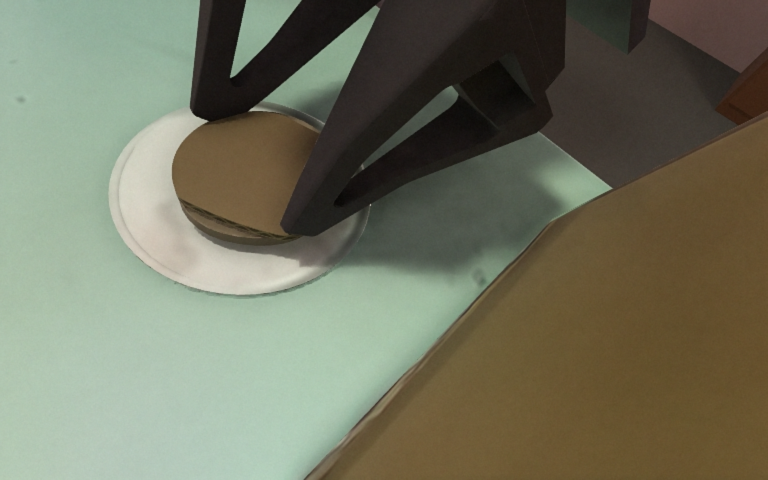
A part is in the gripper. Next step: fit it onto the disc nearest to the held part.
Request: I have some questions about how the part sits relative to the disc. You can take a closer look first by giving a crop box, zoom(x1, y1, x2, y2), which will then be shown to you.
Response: zoom(100, 80, 420, 400)
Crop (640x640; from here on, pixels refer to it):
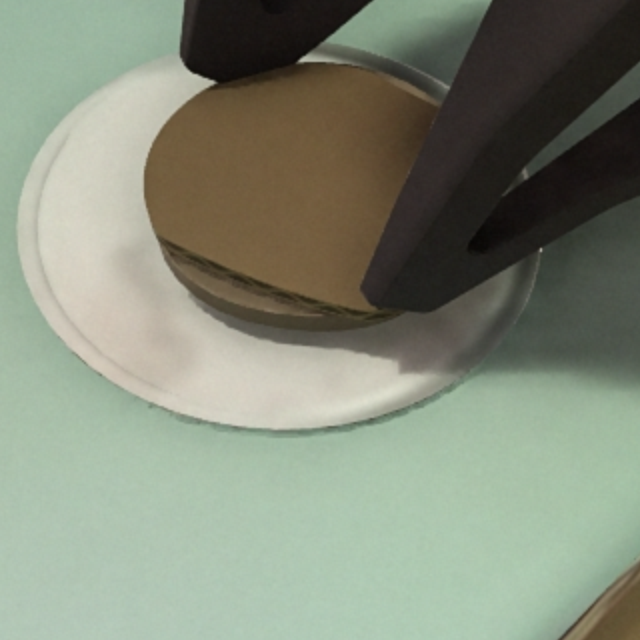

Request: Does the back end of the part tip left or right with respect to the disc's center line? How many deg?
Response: 1° right

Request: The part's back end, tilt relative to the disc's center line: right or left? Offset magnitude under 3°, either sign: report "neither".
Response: neither

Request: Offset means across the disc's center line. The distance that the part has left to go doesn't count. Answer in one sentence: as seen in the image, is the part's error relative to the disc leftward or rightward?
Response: Its error is rightward.

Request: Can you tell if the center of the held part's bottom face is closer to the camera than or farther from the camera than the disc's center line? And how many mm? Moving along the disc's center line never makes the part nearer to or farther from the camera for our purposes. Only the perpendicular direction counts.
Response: 4.5 mm closer

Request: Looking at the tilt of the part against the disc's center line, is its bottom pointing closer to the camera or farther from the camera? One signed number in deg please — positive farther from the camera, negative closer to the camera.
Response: 1

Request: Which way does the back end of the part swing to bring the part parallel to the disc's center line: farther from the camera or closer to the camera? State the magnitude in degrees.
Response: 1° farther
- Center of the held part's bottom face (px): [326, 189]
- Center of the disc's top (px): [321, 174]
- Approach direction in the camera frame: [-0.21, 0.55, 0.81]
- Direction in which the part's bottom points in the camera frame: [-0.22, 0.54, 0.81]
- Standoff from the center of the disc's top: 1.5 mm
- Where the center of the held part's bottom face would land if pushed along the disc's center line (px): [326, 195]
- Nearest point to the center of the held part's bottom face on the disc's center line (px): [320, 168]
